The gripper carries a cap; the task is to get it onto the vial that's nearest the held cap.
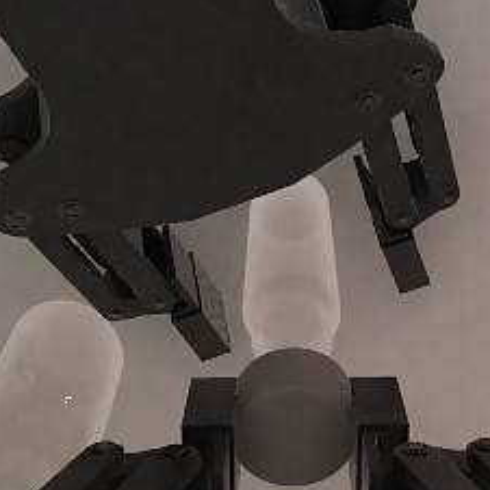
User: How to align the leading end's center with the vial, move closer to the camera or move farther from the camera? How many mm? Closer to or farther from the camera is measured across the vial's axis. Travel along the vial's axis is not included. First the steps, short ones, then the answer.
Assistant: Leading end at (293, 395), vial at (292, 343)
Gap along the axis ≈ 29.6 mm
Pushed straight on, it lands at (291, 317)
Its miss has a component of 26.0 px closer to the camera
Scale that way ≈ 4.54 px/mm
Offset = 26.0 / 4.54 = 5.7 mm
Answer: Farther, 5.7 mm
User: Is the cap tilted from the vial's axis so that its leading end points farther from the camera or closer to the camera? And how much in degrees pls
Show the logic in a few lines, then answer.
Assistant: If it were straight, the cap would be seen about 31° from end-on
It's seen about 36° from end-on
Its rear end leans 36 - 31 = 5° farther from the camera, so its leading end points closer to the camera
Answer: Closer, 5°
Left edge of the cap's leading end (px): (232, 396)
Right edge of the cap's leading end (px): (353, 394)
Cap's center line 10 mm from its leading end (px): (293, 431)
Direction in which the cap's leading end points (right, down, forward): [-0.01, -0.51, 0.86]
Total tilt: 5°
